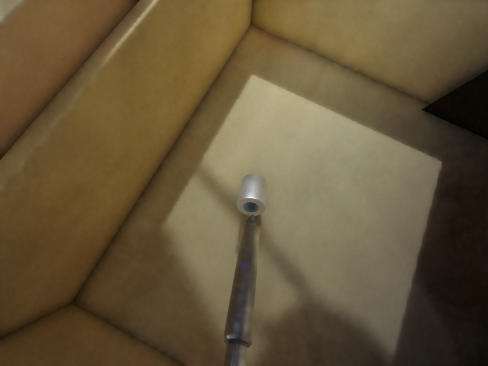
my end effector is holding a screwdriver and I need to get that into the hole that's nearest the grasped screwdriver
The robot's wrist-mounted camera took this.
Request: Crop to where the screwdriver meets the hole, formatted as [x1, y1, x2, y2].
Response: [210, 190, 310, 290]
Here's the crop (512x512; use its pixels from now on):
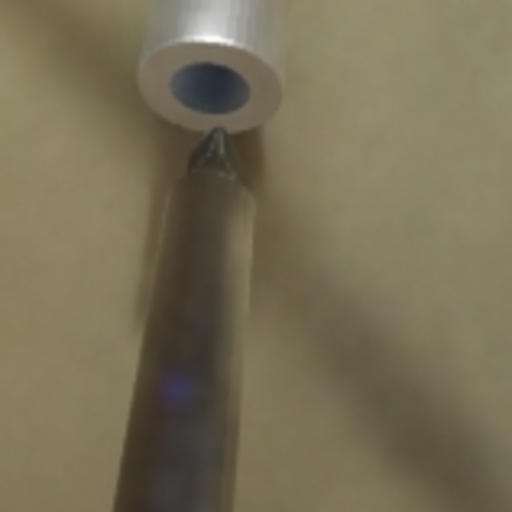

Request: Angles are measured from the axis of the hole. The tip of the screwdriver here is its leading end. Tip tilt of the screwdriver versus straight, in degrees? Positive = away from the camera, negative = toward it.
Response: +11°

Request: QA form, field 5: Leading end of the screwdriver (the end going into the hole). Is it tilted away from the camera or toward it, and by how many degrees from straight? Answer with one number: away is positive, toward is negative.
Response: 11°

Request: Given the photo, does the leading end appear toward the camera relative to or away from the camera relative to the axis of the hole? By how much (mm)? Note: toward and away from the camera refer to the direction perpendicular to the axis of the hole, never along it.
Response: 3.8 mm toward

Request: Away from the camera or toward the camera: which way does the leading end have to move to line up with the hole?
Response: Away

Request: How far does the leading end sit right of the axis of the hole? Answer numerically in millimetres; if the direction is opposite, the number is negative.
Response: 1.8

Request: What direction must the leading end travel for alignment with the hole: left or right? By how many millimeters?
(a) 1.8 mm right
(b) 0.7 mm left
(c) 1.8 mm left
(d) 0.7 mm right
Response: c

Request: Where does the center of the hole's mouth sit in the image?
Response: (209, 89)

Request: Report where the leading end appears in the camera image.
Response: (219, 127)

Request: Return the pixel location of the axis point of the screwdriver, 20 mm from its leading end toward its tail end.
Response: (202, 270)

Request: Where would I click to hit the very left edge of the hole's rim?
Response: (169, 83)

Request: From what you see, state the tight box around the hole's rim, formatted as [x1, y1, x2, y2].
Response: [170, 63, 250, 114]

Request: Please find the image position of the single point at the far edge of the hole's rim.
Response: (206, 113)

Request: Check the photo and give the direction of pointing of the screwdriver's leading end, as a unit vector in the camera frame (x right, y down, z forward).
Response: [0.13, -0.55, 0.83]

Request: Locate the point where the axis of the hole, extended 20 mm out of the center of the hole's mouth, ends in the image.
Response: (189, 233)

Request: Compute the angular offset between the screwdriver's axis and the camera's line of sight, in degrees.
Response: 44

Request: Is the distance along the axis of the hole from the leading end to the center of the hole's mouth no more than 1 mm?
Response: No

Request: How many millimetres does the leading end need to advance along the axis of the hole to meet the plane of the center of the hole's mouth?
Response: 8.3 mm

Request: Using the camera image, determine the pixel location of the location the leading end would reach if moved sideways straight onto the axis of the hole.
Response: (202, 144)

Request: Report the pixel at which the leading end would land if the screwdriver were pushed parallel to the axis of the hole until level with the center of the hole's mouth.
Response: (226, 72)
